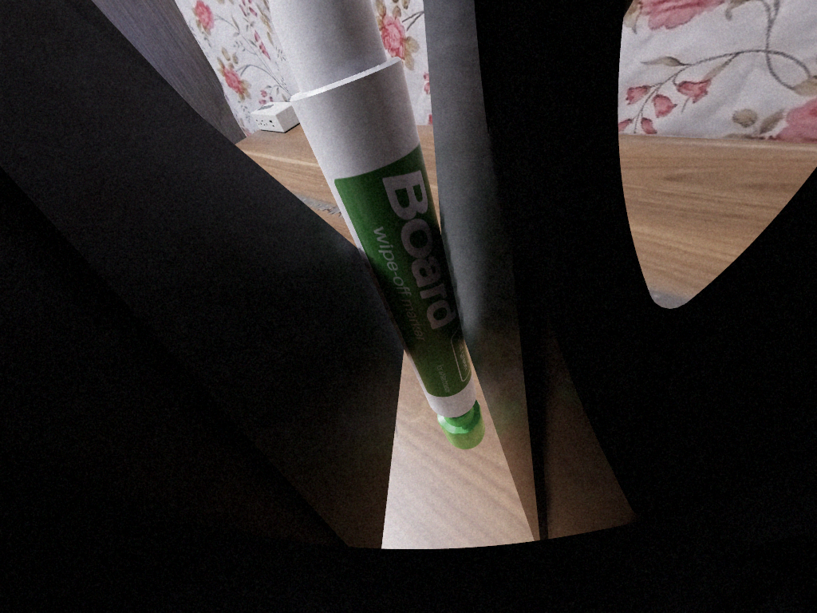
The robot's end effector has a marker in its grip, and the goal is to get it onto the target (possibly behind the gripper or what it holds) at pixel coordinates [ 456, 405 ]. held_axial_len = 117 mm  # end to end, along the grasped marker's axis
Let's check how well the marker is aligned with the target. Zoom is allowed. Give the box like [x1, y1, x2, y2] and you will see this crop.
[400, 320, 510, 430]
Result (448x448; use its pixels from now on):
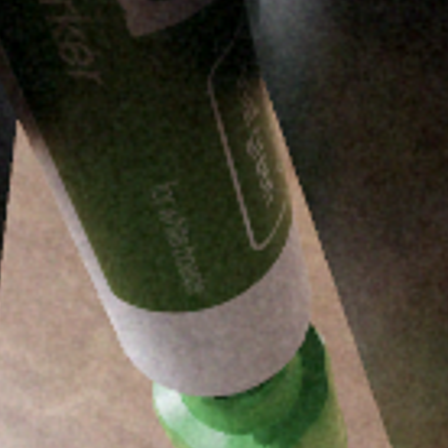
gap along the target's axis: 4.6 mm
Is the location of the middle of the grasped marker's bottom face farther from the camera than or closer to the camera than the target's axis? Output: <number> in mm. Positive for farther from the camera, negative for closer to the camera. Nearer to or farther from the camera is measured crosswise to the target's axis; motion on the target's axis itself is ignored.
2.1
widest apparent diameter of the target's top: 121 px
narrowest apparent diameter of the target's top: 117 px
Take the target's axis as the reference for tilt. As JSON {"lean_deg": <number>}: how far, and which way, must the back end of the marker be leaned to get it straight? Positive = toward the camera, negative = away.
{"lean_deg": 8}
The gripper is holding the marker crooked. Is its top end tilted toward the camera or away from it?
away
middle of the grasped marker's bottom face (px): (212, 305)
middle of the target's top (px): (229, 346)
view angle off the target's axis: 21 deg
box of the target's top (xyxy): [169, 288, 290, 407]
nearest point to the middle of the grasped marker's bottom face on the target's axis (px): (221, 326)
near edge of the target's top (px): (250, 404)
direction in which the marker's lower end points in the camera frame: [0.27, 0.71, 0.65]
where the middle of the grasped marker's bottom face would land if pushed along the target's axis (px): (220, 324)
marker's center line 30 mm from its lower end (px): (138, 86)
